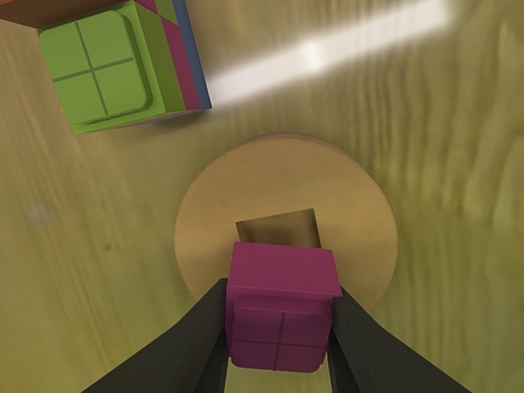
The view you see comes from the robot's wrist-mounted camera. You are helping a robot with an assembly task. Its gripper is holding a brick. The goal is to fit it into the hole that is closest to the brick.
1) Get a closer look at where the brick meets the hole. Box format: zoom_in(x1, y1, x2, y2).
zoom_in(170, 173, 390, 393)
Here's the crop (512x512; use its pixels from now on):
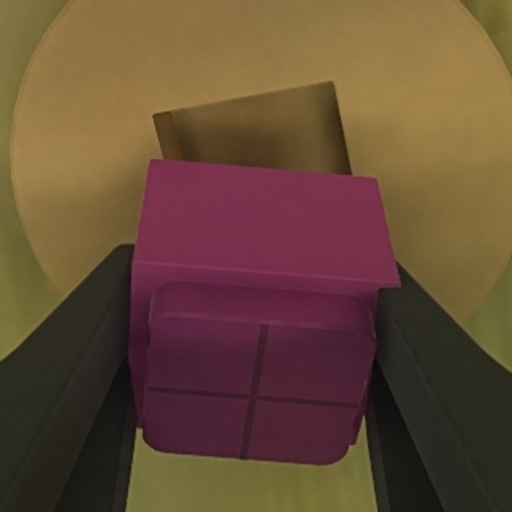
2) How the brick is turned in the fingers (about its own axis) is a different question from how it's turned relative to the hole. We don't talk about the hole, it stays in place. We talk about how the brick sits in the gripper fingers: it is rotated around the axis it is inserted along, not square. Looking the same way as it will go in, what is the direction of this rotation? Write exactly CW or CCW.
CW
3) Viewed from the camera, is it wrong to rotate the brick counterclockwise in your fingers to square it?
No
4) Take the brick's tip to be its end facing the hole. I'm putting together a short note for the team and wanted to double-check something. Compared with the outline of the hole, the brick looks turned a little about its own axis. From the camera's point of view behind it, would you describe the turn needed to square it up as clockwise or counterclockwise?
Counterclockwise
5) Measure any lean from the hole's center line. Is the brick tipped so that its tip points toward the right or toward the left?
Its tip points toward the left.
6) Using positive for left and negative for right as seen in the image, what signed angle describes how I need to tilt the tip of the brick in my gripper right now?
-5°
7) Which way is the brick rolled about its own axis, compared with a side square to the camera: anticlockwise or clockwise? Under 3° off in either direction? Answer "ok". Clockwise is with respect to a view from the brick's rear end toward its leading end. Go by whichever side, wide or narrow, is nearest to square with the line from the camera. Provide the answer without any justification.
clockwise
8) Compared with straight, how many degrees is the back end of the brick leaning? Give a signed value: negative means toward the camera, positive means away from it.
+14°
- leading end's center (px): (252, 252)
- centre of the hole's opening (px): (260, 182)
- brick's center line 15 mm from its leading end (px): (252, 334)
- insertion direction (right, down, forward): [0.11, -0.27, 0.96]
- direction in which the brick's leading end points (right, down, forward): [0.03, -0.51, 0.86]
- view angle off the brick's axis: 45°
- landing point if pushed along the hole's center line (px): (260, 180)
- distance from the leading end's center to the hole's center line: 0.4 mm
